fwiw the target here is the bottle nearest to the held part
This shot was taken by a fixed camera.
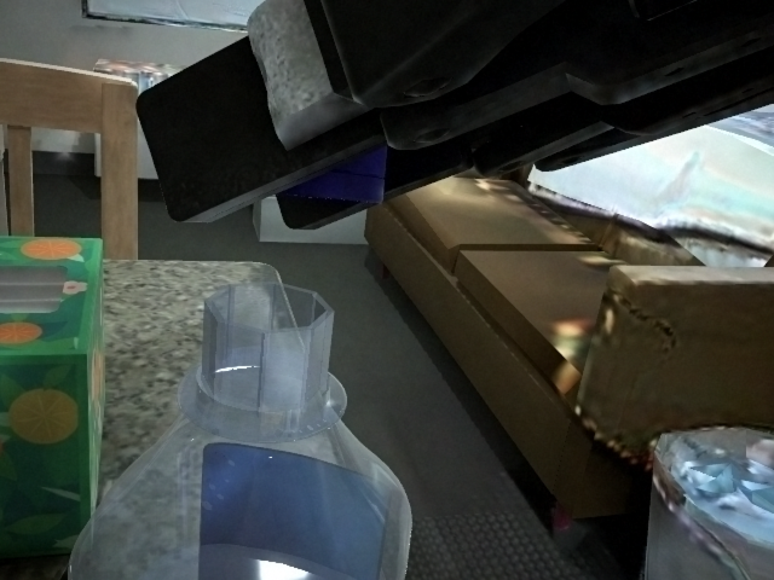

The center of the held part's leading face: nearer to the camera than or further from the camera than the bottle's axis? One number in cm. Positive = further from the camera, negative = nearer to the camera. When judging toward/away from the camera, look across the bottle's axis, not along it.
-0.40

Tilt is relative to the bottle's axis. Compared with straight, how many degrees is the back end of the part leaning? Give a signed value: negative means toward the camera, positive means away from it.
+17°
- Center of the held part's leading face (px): [297, 195]
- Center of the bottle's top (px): [270, 305]
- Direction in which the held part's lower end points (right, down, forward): [-0.09, 0.99, 0.10]
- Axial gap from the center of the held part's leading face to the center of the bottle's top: 2.27 cm
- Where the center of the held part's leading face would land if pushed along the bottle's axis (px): [287, 316]
